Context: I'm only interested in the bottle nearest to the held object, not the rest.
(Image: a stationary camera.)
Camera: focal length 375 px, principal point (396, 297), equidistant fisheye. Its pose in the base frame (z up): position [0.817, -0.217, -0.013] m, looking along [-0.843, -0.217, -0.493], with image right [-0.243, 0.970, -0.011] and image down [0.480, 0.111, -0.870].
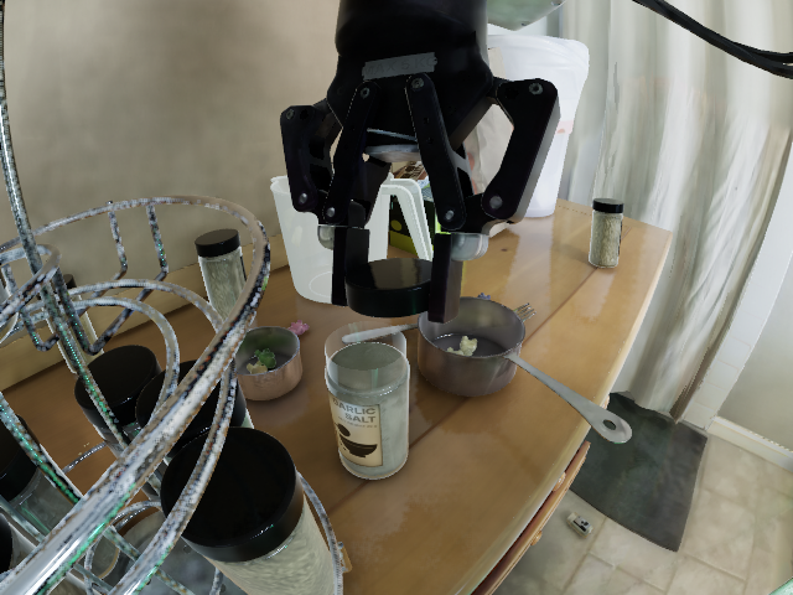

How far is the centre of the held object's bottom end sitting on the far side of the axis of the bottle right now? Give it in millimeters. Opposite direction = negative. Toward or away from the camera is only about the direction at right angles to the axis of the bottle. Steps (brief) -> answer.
Bottom at (395, 296), bottle at (366, 363)
Gap along the axis ≈ 36.0 mm
Pushed straight on, it lands at (396, 357)
Its miss has a component of 5.3 px away from the camera
Scale that way ≈ 1.23 px/mm
Offset = 5.3 / 1.23 = 4.3 mm
Answer: 4.3
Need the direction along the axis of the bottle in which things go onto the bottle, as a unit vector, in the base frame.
[0.00, 0.00, -1.00]
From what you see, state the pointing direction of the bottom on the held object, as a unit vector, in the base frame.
[0.09, 0.09, -0.99]
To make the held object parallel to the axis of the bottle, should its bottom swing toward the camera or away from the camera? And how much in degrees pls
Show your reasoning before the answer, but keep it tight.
If it were straight, the held object would be seen about 61° from end-on
It's seen about 67° from end-on
Its rear end leans 67 - 61 = 6° away from the camera, so its bottom points toward the camera
Answer: Away, 6°
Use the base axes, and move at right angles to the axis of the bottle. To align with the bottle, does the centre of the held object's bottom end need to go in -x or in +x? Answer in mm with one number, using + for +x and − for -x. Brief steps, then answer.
Move right ≈ -15.2 mm, along [-0.30, 0.95, 0.00]
Move away from the camera ≈ -4.3 mm, along [-0.95, -0.30, 0.00]
x: -15.2 × -0.3 + -4.3 × -0.95 = 8.6 mm
Answer: 8.6
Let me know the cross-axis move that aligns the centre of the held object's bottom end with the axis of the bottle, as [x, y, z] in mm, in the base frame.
[8.7, -13.2, 0.0]
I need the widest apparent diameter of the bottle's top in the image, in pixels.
74 px
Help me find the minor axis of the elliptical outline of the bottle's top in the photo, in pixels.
47 px
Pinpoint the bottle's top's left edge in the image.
(330, 365)
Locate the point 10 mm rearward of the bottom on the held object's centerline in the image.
(393, 276)
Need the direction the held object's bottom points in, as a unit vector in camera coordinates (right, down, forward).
[0.08, 0.92, 0.39]
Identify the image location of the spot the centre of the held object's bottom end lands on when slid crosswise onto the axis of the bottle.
(362, 302)
